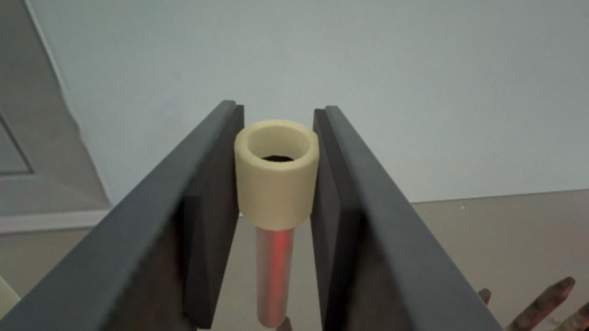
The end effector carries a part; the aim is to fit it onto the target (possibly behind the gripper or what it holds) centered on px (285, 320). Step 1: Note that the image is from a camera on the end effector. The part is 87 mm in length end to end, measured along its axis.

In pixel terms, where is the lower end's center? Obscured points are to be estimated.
[271, 313]
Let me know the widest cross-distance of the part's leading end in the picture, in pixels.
29 px
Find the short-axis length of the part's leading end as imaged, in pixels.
28 px
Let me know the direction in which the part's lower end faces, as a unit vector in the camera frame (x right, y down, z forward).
[-0.07, 0.78, 0.62]
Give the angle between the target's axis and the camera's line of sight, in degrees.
25.8°
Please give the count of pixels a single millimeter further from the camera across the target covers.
2.3
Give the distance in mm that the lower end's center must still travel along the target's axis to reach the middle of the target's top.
10 mm
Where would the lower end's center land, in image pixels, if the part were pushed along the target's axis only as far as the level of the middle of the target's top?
[271, 324]
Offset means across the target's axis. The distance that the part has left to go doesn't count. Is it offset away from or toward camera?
Toward
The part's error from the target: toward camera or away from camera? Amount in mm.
Toward camera, 2 mm.
